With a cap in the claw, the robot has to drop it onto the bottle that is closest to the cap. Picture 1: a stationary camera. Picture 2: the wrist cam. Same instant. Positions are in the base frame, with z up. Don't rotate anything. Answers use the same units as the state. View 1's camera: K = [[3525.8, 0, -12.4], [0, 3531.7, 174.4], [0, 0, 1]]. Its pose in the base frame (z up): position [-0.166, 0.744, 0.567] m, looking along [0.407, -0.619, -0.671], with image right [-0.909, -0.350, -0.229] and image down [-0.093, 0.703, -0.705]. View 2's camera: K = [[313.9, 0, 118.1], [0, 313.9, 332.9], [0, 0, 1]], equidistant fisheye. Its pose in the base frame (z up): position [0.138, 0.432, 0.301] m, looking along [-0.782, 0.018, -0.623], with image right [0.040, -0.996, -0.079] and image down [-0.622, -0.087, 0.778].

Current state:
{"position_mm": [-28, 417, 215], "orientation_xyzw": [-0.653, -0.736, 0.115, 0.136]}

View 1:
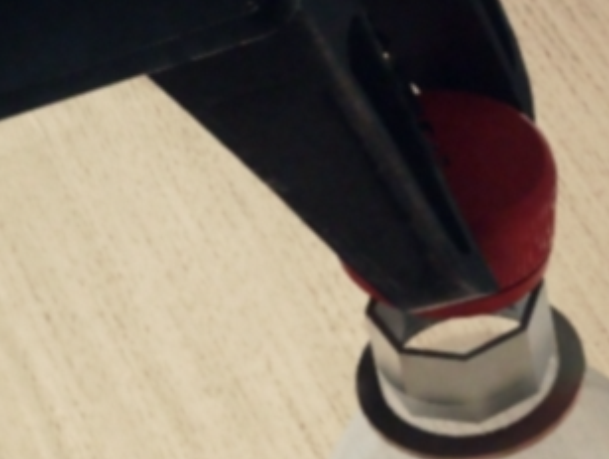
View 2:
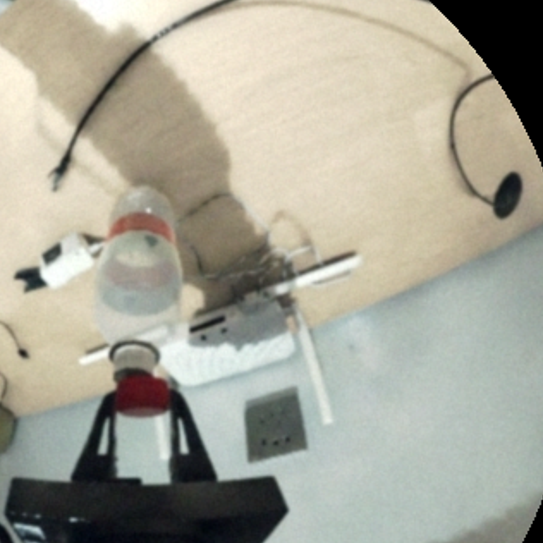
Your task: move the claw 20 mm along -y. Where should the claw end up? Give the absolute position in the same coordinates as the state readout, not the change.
[-28, 397, 215]
